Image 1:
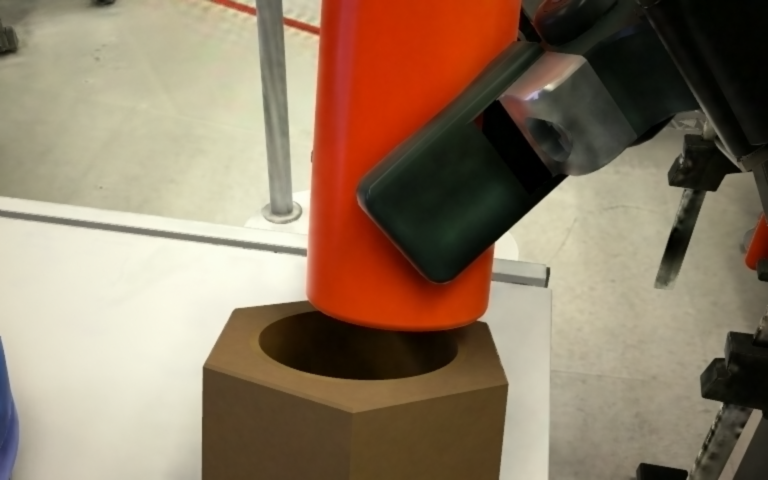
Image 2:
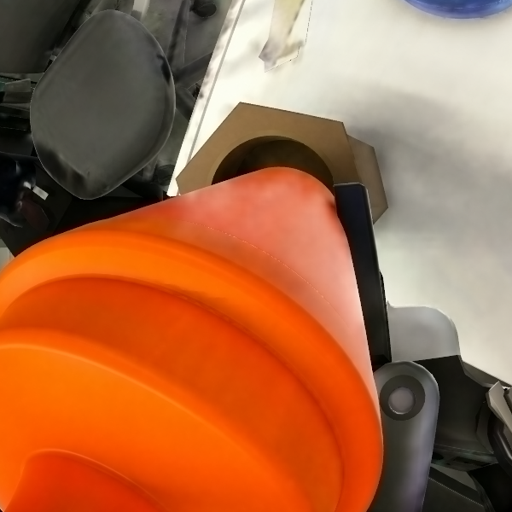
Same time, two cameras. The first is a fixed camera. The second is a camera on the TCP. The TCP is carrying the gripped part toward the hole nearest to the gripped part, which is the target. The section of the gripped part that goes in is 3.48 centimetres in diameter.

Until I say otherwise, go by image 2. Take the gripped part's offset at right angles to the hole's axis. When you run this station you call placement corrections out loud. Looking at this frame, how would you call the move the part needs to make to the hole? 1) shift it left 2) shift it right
1
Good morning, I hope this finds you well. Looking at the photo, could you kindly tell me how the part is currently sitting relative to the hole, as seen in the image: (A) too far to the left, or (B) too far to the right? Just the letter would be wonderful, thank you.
B
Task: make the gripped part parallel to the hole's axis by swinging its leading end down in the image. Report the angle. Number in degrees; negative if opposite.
1
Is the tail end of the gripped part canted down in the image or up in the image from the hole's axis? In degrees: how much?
1° down
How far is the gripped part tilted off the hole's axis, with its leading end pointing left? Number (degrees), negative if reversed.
0
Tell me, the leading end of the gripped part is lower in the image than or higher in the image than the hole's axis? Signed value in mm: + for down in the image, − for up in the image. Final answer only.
7
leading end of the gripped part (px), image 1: (396, 302)
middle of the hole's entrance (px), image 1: (358, 340)
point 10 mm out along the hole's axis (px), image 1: (361, 289)
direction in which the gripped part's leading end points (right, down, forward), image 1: [-0.08, 0.97, 0.24]
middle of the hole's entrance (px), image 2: (272, 200)
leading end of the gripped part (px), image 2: (280, 230)
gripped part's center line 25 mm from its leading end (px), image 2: (266, 254)
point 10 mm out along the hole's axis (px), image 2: (267, 205)
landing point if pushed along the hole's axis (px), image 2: (282, 226)
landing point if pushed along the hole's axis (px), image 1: (393, 334)
